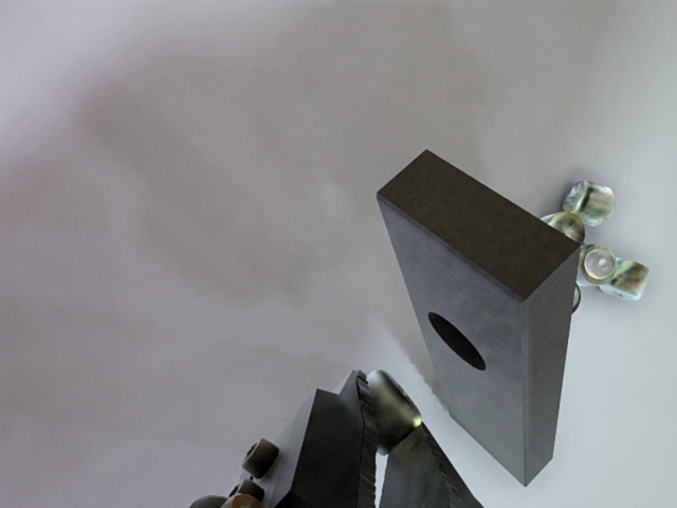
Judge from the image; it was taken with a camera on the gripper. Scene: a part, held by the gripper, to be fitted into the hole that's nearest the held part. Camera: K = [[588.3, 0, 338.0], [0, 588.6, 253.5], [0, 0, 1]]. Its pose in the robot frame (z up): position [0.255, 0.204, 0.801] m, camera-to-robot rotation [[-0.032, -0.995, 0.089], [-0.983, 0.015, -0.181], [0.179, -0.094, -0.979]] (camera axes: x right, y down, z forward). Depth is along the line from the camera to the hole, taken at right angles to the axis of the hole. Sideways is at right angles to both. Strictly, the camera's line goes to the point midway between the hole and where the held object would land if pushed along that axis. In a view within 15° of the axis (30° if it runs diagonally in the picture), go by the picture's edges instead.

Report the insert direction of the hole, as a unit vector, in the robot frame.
[0.64, -0.77, 0.00]
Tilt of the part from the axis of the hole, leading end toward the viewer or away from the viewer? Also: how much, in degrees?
11° toward
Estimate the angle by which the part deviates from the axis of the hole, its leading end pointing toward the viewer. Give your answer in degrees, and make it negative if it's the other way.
11
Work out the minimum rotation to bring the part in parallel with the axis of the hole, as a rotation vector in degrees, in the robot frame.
[9, 7, 1]
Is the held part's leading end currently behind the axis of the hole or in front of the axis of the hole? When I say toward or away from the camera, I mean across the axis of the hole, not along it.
in front
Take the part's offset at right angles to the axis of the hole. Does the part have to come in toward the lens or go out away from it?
out
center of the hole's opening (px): (456, 341)
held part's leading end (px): (403, 391)
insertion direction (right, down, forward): [0.74, -0.65, 0.20]
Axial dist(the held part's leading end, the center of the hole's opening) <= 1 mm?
no
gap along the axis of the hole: 17 mm
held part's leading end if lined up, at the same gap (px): (402, 393)
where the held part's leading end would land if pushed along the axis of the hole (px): (458, 338)
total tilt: 12°
